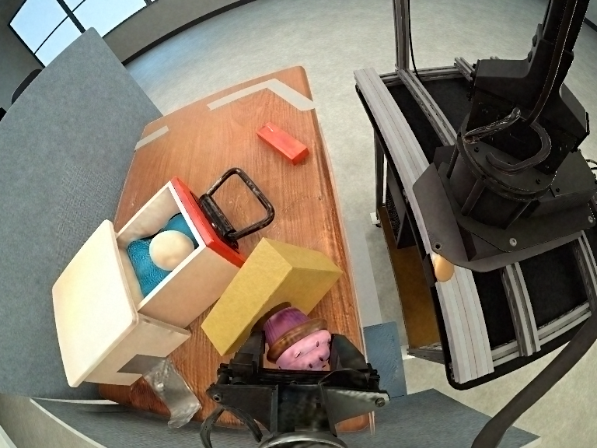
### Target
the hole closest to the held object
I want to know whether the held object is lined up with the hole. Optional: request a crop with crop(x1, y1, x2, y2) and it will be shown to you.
crop(200, 270, 350, 420)
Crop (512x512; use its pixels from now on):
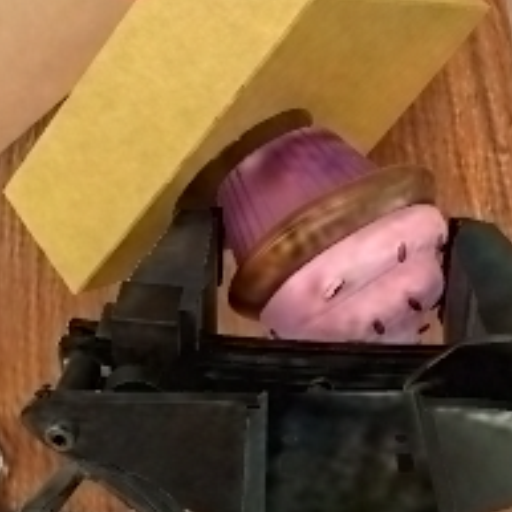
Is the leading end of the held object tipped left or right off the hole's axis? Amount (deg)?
right, 8 deg
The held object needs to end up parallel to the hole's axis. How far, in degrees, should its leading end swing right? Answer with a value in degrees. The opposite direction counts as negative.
-8
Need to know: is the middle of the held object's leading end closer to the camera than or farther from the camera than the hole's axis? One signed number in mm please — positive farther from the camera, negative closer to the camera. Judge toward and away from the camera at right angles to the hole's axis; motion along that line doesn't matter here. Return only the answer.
+4
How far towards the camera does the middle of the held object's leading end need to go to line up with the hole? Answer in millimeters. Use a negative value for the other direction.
+4
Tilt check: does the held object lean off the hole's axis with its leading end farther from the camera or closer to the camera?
farther
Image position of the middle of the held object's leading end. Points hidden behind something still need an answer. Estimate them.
(273, 165)
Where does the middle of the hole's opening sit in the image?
(244, 170)
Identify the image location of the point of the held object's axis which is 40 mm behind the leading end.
(373, 308)
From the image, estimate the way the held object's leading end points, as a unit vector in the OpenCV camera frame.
[-0.55, -0.62, 0.57]
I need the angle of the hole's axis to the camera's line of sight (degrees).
72 deg
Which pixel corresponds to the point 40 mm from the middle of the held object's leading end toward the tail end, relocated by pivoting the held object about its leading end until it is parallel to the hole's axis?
(393, 294)
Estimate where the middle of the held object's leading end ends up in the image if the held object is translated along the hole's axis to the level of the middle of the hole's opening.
(267, 158)
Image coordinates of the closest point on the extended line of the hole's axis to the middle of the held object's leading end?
(250, 177)
